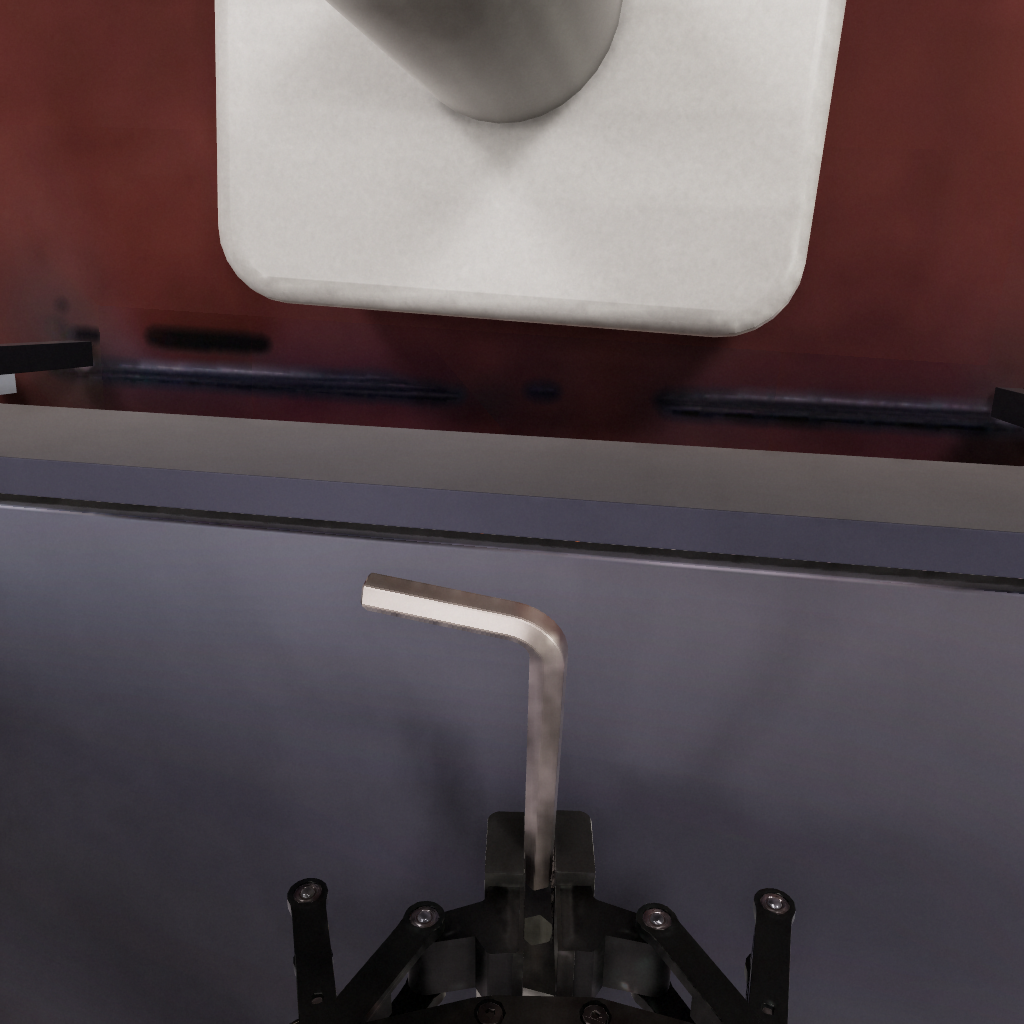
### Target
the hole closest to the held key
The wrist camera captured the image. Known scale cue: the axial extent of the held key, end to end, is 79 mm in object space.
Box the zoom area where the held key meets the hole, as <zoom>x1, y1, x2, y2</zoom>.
<zoom>420, 750, 680, 1010</zoom>
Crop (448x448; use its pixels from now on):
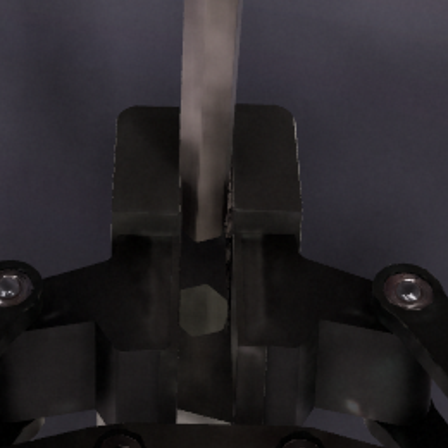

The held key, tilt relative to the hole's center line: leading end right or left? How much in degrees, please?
1° left

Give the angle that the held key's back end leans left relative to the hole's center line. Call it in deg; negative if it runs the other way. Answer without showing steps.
-1

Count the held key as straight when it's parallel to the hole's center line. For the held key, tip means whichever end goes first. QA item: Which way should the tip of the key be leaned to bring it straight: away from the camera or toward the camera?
The tip should be leaned 14° toward the camera.

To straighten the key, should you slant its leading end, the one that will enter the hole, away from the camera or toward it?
toward

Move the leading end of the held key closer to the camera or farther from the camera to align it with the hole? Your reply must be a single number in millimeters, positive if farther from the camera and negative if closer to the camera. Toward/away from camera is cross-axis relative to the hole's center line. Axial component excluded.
-5.3

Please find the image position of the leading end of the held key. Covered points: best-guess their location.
(202, 219)

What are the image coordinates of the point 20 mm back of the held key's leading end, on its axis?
(206, 132)

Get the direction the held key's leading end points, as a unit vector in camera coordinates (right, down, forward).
[-0.01, 0.77, 0.64]

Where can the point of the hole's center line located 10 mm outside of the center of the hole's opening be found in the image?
(201, 252)

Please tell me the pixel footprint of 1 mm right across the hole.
8.3

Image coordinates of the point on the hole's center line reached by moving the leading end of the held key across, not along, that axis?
(201, 257)

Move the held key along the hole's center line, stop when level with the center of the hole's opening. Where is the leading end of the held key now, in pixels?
(200, 271)
